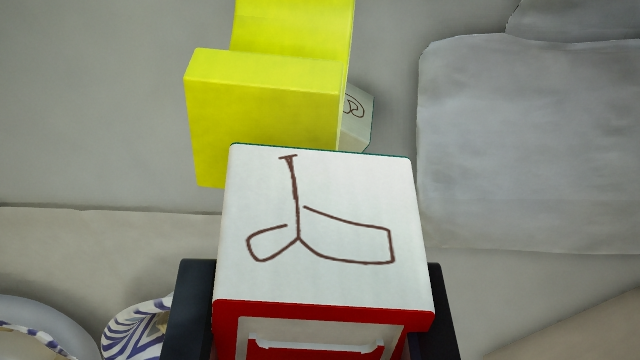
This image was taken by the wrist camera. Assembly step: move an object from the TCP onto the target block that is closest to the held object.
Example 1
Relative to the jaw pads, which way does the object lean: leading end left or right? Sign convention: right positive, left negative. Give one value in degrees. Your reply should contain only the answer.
-1
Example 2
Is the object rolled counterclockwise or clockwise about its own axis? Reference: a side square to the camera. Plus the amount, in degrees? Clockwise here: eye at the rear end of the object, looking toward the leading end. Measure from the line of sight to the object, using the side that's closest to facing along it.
clockwise, 7 deg
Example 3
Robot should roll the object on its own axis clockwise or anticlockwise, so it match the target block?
anticlockwise
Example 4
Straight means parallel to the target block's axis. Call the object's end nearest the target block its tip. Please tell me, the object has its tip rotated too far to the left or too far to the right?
Too far to the left.
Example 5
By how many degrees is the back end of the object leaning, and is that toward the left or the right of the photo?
8°, toward the right.
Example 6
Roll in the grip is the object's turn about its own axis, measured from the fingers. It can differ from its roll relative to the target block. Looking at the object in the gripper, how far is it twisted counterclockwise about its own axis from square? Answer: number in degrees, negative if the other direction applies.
-6
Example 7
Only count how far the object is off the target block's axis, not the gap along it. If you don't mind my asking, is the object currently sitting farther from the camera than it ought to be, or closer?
closer
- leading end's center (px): [310, 208]
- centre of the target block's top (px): [261, 144]
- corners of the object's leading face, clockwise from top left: [229, 141], [411, 156], [376, 263], [224, 253]
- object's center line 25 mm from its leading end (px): [312, 332]
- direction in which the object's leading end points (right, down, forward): [-0.02, -0.73, 0.69]
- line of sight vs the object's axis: 49 deg
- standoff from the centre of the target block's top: 16 mm
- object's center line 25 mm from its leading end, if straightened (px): [290, 329]
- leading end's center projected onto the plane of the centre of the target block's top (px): [321, 147]
